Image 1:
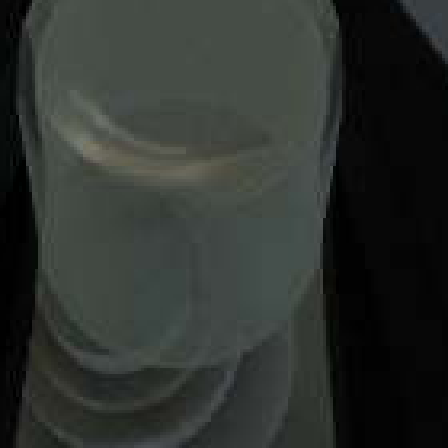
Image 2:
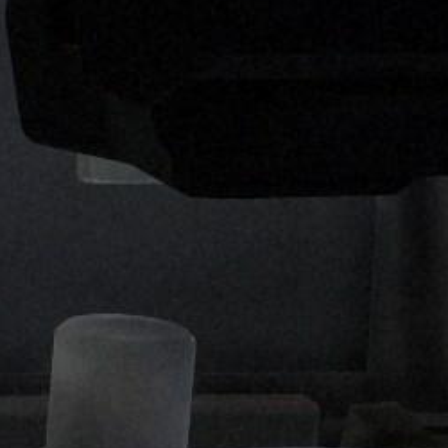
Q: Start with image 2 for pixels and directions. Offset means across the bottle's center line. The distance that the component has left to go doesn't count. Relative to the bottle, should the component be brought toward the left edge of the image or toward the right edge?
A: It should be brought toward the left edge.
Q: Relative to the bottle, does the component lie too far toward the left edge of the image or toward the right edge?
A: It lies too far toward the right edge.
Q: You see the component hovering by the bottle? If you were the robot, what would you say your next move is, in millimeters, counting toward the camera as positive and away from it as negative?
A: +3.3 mm
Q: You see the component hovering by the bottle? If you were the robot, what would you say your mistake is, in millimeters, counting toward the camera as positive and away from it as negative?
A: -3.3 mm
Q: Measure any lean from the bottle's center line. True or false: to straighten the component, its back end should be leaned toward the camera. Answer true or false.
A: true
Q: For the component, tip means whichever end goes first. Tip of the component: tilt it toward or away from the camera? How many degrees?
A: Away, 10°
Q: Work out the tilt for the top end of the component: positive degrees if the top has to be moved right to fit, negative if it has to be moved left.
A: +5°
